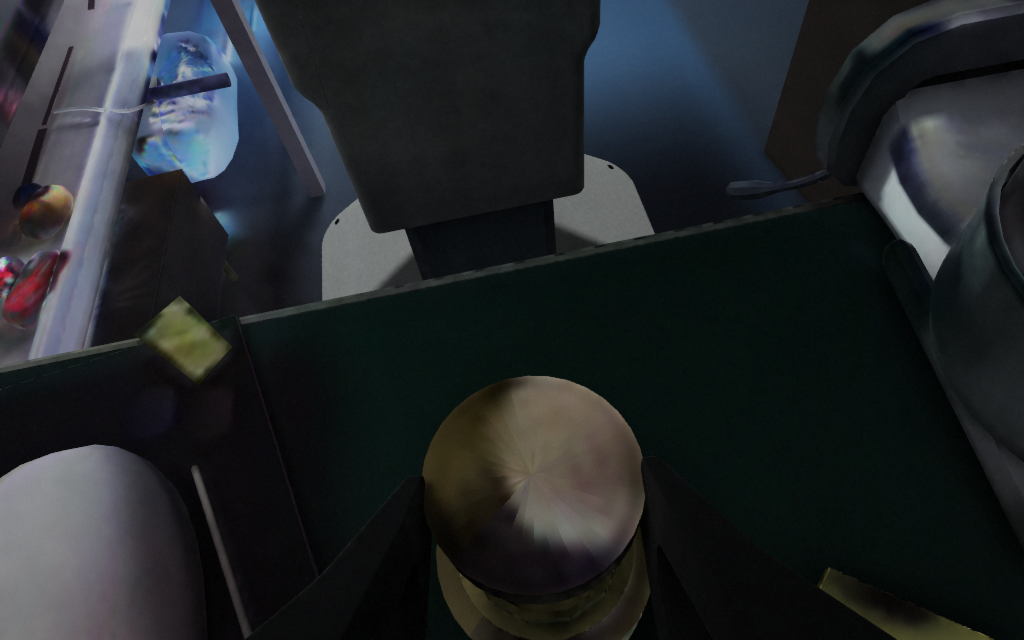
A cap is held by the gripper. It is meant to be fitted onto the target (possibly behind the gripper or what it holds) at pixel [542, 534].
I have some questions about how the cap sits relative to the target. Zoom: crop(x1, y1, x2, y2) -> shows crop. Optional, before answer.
crop(350, 280, 710, 640)
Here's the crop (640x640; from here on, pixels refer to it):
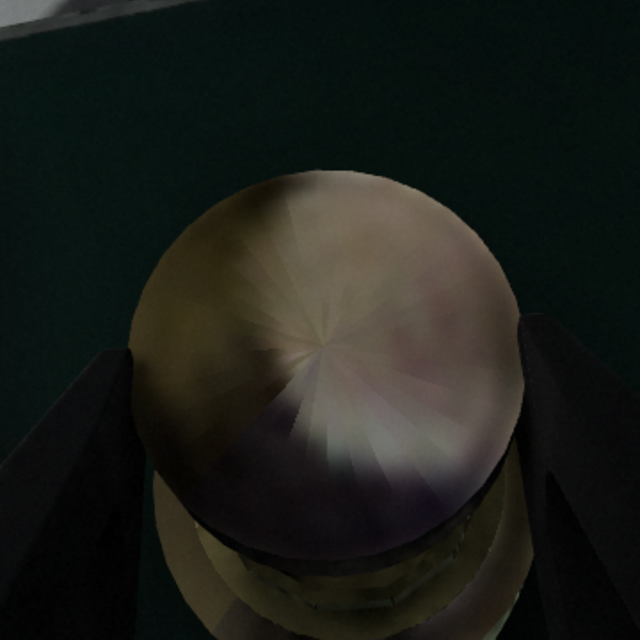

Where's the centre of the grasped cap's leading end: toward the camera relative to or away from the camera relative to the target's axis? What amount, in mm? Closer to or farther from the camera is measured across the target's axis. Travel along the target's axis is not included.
Away, 2.2 mm

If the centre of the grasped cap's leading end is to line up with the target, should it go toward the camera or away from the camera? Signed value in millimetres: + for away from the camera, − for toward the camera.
-2.2
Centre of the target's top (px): [342, 452]
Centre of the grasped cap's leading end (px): [328, 373]
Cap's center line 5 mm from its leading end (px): [325, 357]
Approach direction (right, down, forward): [0.10, 0.55, 0.83]
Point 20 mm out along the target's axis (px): [331, 402]
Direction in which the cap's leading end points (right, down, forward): [0.10, 0.55, 0.83]
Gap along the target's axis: 22.8 mm
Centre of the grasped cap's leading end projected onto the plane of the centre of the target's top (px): [341, 434]
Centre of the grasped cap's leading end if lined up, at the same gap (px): [329, 394]
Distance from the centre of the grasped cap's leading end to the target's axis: 2.3 mm
